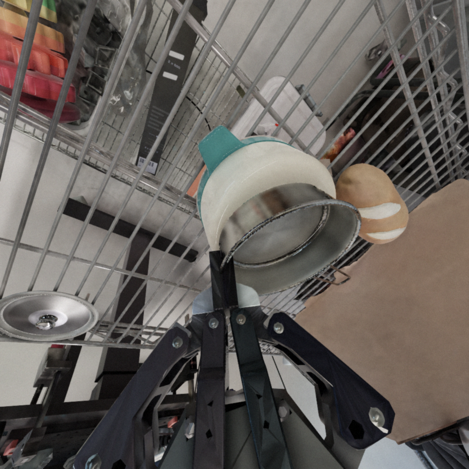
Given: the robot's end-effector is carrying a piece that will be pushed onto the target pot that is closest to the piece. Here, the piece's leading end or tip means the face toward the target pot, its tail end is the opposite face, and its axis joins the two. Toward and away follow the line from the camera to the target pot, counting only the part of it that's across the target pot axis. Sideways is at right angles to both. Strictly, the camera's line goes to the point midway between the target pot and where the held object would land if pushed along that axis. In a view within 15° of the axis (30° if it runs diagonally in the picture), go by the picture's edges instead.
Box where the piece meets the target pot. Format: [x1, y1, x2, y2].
[110, 10, 370, 270]
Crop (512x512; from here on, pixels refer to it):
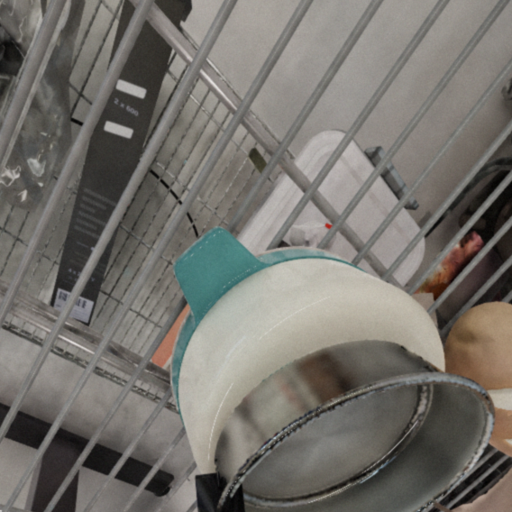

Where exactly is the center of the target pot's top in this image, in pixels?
(330, 428)

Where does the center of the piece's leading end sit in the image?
(321, 434)

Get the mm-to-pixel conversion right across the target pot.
2.3

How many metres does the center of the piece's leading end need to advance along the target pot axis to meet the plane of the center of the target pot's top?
0.0128 m

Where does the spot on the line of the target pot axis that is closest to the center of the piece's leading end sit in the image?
(344, 445)

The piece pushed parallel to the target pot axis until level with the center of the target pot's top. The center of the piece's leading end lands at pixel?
(308, 417)

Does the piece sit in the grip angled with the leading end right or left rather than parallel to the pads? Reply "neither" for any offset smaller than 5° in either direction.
left

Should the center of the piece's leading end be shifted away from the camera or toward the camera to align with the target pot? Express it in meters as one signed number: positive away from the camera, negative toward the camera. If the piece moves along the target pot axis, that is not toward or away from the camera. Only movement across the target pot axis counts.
+0.0132

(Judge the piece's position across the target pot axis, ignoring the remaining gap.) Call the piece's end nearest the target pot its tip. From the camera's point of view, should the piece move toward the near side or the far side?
Toward the far side.

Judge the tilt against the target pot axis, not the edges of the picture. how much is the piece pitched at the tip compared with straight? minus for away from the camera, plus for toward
+10°

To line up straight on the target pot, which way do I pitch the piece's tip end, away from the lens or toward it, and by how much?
Away from the lens, 10°
